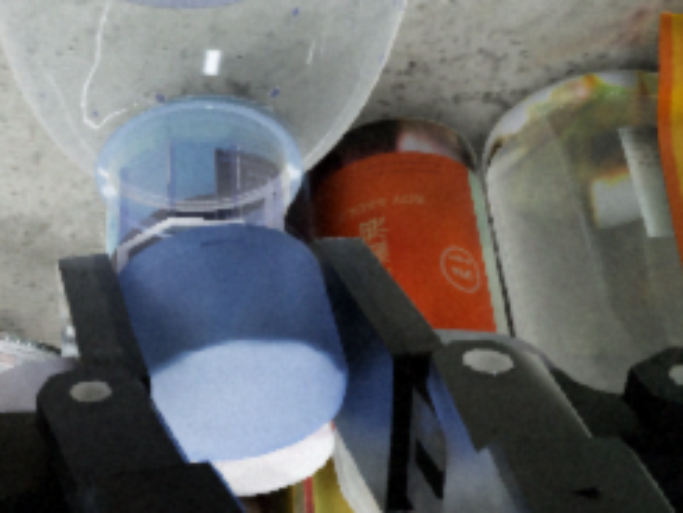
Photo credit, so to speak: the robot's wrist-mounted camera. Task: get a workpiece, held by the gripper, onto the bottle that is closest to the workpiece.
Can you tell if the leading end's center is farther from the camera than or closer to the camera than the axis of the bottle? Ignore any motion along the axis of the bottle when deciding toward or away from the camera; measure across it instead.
farther
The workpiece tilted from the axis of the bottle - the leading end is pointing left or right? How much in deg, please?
8.4° left
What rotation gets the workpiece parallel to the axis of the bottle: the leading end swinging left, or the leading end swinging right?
right
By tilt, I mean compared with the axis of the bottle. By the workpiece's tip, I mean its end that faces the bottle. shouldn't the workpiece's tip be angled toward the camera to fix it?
yes
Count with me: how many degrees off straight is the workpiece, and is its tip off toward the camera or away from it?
4.0 degrees, away from the camera.
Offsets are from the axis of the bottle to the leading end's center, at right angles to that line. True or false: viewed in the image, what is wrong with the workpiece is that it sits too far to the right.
True
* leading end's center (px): (213, 295)
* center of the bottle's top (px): (198, 269)
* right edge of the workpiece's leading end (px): (321, 281)
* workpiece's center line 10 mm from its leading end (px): (225, 352)
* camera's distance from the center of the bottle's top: 17.2 cm
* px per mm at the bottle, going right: 7.2
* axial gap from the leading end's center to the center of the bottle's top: 4 mm
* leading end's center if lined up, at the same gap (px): (199, 290)
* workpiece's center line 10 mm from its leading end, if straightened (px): (214, 356)
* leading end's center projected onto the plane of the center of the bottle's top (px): (212, 275)
